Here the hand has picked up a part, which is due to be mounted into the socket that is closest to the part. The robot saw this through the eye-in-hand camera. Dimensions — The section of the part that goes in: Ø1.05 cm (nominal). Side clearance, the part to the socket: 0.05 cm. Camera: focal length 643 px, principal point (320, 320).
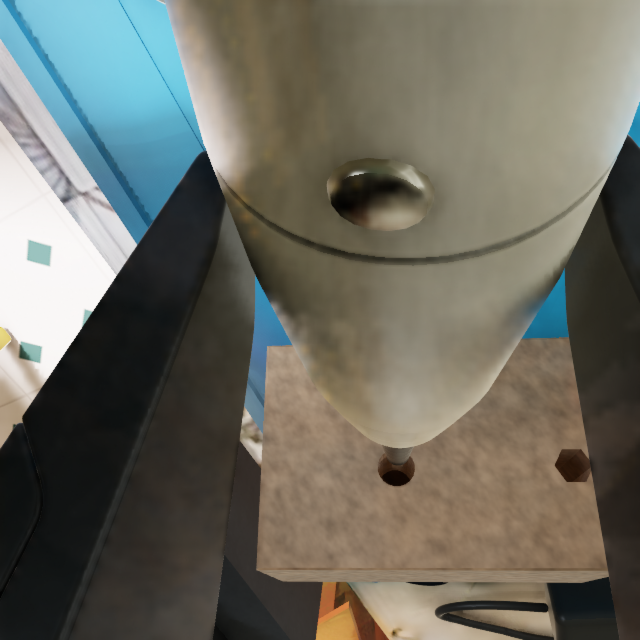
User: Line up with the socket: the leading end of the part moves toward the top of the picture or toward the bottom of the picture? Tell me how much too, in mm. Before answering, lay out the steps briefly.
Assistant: Leading end at (397, 453), socket at (396, 467)
Gap along the axis ≈ 26.5 mm
Pushed straight in, it lands at (396, 474)
Its miss has a component of 7.1 px toward the bottom of the picture
Scale that way ≈ 3.26 px/mm
Offset = 7.1 / 3.26 = 2.2 mm
Answer: 2.2 mm up
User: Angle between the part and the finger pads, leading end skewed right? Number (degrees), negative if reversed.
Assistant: -1
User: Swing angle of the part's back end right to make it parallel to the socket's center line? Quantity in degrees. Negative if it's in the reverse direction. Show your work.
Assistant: Leading end at (397, 453)
50 mm back along its center line: (399, 395)
If it were straight, that would be at (401, 393)
The difference has a component of 1.9 px left
At about 5.03 px/mm, that's 1.9 / 5.03 = 0.4 mm
Its back end leans asin(0.4 / 50) = 0° that way
Answer: 0
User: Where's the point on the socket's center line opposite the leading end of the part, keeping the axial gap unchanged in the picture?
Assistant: (397, 445)
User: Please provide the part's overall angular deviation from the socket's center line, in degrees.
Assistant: 1
